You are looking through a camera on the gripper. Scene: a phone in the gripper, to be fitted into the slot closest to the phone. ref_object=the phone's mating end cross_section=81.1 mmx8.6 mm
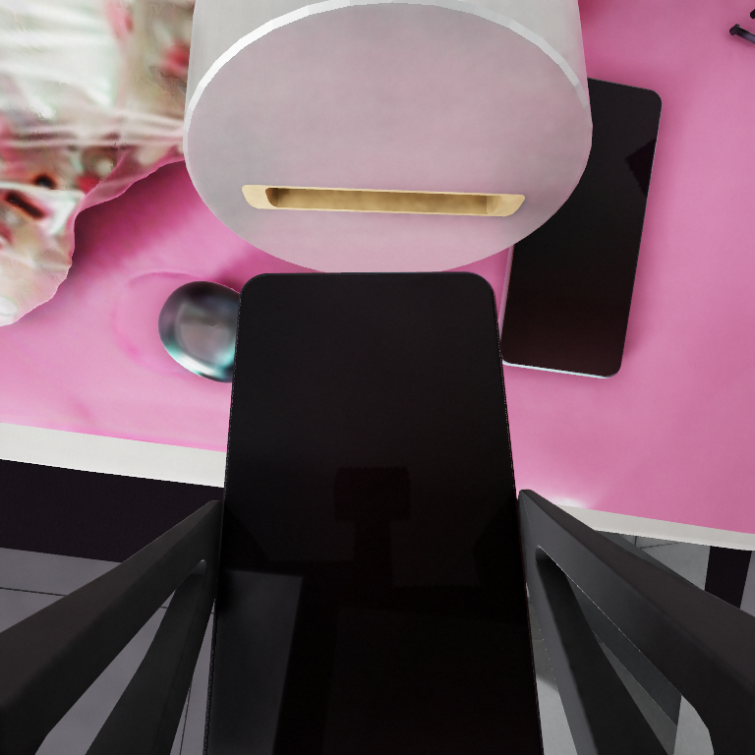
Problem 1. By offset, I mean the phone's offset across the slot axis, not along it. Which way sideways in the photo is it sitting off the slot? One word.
left
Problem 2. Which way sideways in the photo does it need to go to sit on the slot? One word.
right
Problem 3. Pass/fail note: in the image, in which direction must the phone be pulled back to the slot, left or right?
Right
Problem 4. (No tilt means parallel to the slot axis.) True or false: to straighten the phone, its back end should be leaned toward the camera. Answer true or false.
false
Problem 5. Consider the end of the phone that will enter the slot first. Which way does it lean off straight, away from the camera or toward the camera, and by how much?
Away from the camera, 5°
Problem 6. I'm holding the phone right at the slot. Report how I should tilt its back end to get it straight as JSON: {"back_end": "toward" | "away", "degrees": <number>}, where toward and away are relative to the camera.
{"back_end": "away", "degrees": 5}
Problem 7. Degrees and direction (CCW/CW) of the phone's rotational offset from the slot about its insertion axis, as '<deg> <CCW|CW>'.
3 CCW
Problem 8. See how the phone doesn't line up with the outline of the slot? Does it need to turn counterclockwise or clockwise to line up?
clockwise
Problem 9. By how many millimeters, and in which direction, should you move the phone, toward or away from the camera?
7.4 mm away from the camera
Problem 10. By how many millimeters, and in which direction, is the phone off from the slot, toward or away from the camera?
7.4 mm toward the camera
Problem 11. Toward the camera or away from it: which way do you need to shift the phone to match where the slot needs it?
Away
